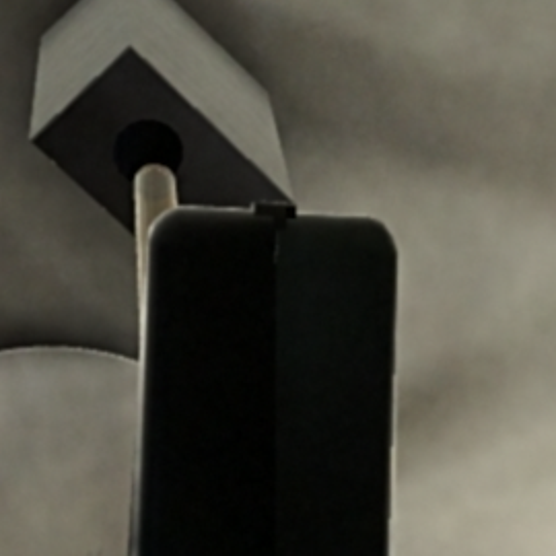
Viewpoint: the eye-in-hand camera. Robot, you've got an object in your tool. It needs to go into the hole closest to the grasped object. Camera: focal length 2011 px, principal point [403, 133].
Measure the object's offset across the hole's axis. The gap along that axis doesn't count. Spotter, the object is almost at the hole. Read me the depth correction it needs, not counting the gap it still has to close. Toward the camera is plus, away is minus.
+1.9 mm
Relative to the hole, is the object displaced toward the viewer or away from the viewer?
Away from the viewer
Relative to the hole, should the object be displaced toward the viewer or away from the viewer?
Toward the viewer
